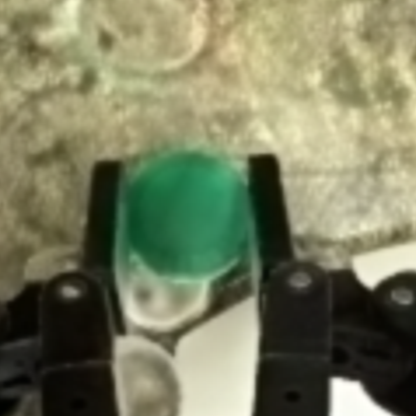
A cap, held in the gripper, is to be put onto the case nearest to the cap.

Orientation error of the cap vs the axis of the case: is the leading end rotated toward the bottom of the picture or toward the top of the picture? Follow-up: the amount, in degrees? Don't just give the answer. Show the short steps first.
Leading end at (187, 219)
10 mm back along its center line: (187, 210)
If it were straight, that would be at (187, 216)
The difference has a component of 6.1 px toward the top of the picture
At about 4.31 px/mm, that's 6.1 / 4.31 = 1.4 mm
Its rear end leans asin(1.4 / 10) = 8° that way, so its leading end points toward the bottom of the picture
Final answer: 8° down
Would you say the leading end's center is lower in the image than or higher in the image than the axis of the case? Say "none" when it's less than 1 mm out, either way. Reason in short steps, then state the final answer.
Leading end at (187, 219), case at (162, 280)
Gap along the axis ≈ 19.8 mm
Pushed straight on, it lands at (187, 224)
Its miss has a component of 56.9 px toward the top of the picture
Scale that way ≈ 3.74 px/mm
Offset = 56.9 / 3.74 = 15.2 mm
Final answer: higher
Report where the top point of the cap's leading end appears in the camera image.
(187, 156)
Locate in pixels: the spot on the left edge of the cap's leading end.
(121, 219)
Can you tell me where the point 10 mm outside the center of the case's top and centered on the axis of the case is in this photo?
(162, 281)
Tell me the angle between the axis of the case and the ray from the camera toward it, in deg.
2
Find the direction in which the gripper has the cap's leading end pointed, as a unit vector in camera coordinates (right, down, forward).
[-0.01, 0.43, 0.90]
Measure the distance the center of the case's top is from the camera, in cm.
21.9 cm
